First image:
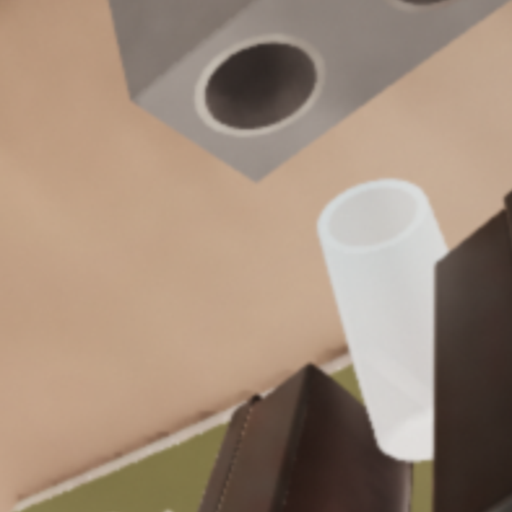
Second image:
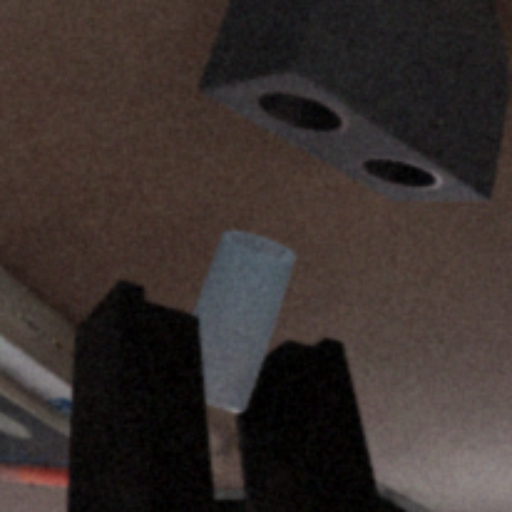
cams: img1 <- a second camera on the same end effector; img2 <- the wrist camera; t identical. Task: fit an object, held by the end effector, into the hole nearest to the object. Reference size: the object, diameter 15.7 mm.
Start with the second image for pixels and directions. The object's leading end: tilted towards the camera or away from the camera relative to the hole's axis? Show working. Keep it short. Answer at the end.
If it were straight, the object would be seen about 82° from end-on
It's seen about 76° from end-on
Its tail end leans 82 - 76 = 6° towards the camera, so its leading end points away from the camera
Final answer: Away

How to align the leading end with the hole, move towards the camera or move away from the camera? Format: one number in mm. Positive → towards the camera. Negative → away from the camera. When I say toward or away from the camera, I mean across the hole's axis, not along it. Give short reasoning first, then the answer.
The second image: leading end at (258, 246), hole at (299, 112)
The first image: leading end at (373, 218), hole at (261, 87)
Let g be the gap along the axis, d the offset away from the second image's camera, and s the offset to the right in the second image
s ≈ 0.1 mm
In the second image it looks 27.7 mm out along the axis: 0.94 g + 0.34 d = 27.7
In the first image it looks 7.4 mm across the axis (right is positive): 0.86 d + 0.51 s = 7.4
Solving: g = 26.4 mm, d = 8.5 mm
Final answer: 8.5

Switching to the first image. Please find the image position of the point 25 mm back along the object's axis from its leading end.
(426, 378)

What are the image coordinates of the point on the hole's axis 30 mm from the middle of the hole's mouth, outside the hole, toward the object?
(324, 243)

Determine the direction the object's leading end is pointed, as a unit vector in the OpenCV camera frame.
[-0.26, -0.73, 0.63]

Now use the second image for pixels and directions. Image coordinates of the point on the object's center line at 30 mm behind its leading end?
(209, 389)

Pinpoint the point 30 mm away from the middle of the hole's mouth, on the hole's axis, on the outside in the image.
(253, 258)

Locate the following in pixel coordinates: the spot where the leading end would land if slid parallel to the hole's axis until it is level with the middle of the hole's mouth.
(296, 126)

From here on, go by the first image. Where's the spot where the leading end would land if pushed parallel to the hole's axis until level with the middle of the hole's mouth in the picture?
(313, 88)

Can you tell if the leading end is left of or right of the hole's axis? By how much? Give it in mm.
Right, 7.2 mm

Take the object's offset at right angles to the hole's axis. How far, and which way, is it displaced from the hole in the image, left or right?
7.2 mm right
